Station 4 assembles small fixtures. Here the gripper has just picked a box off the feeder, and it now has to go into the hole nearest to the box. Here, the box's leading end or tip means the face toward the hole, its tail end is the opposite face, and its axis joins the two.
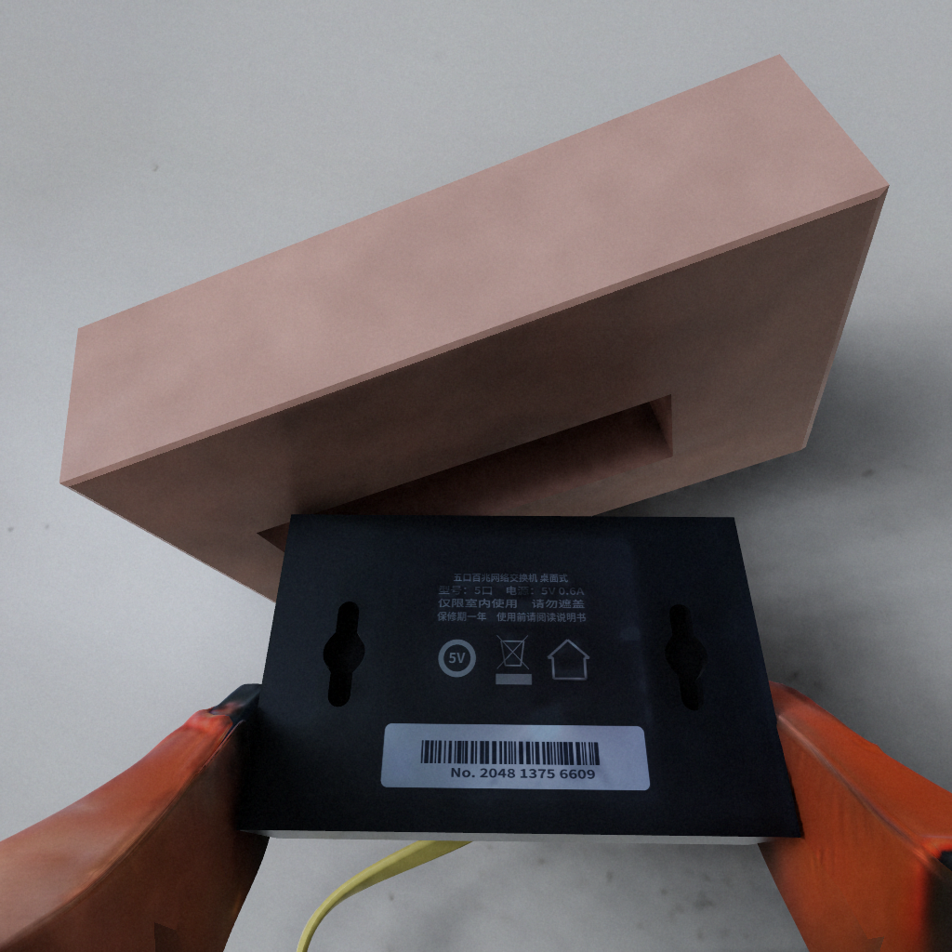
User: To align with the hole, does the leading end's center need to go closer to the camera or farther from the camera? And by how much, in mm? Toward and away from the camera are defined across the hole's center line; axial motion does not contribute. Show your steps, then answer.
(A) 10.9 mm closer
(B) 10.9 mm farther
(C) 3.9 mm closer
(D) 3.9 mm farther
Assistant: Leading end at (509, 542), hole at (472, 493)
Gap along the axis ≈ 10.7 mm
Pushed straight in, it lands at (497, 496)
Its miss has a component of 9.2 px farther from the camera
Scale that way ≈ 2.33 px/mm
Offset = 9.2 / 2.33 = 3.9 mm
Final answer: C
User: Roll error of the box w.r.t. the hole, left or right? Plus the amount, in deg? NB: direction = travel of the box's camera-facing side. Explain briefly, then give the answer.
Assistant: Across its leading end, its midline runs from (305, 540) to (716, 543)
Matched to the hole, that would run from (322, 562) to (725, 519)
So it's rolled about 15° right
Final answer: Right, 15°
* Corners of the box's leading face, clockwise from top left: (291, 514), (734, 517), (700, 566), (317, 563)
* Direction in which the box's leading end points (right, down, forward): [0.01, -0.86, 0.52]
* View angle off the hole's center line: 61°
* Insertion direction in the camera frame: [-0.21, -0.84, 0.51]
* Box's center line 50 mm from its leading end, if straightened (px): (582, 815)
